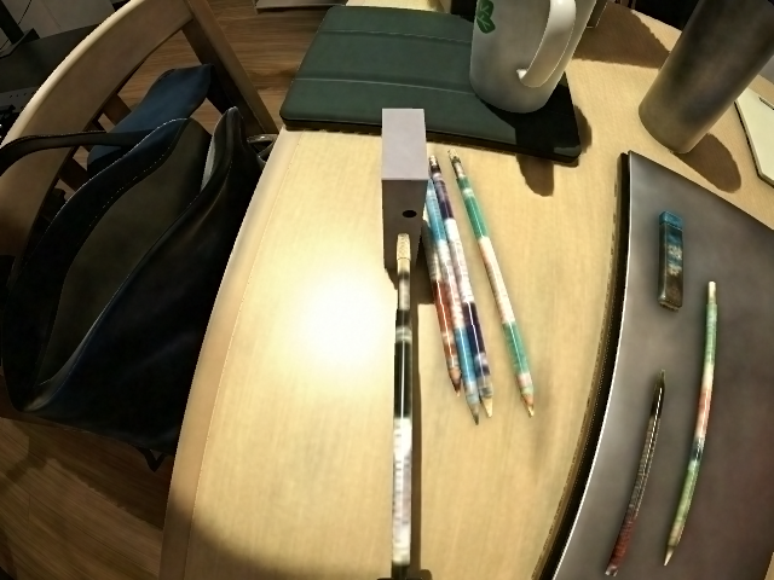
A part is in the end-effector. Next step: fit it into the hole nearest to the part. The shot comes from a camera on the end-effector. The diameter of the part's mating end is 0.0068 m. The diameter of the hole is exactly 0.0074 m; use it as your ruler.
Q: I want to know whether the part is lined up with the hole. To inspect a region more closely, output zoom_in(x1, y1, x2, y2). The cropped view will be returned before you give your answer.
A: zoom_in(340, 190, 470, 320)
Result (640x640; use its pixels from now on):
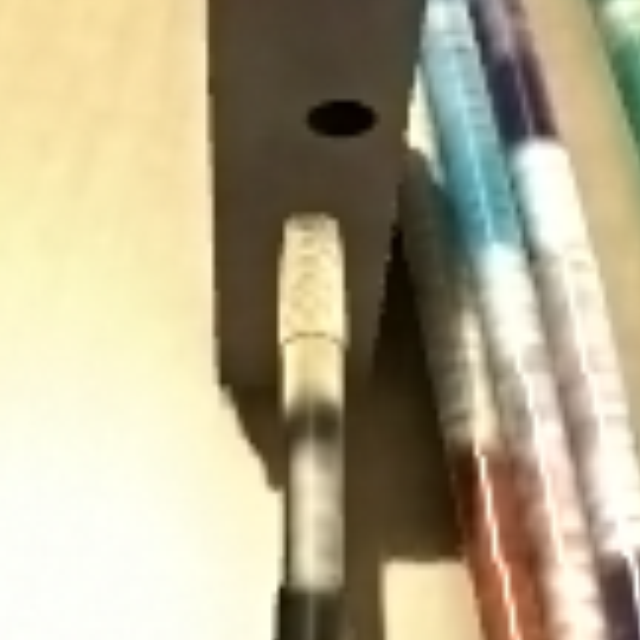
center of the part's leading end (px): (312, 224)
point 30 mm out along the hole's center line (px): (348, 391)
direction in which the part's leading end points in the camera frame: [0.02, -0.89, 0.45]
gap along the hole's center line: 0.0073 m
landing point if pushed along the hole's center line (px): (310, 163)
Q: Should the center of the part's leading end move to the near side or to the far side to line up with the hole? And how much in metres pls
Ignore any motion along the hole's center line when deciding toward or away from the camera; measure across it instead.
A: near side, 0.0089 m
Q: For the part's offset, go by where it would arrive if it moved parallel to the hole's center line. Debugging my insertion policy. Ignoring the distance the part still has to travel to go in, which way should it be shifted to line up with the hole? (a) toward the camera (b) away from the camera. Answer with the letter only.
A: a
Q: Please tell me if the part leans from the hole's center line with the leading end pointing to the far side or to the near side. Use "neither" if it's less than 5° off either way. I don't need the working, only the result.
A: far side
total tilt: 7°
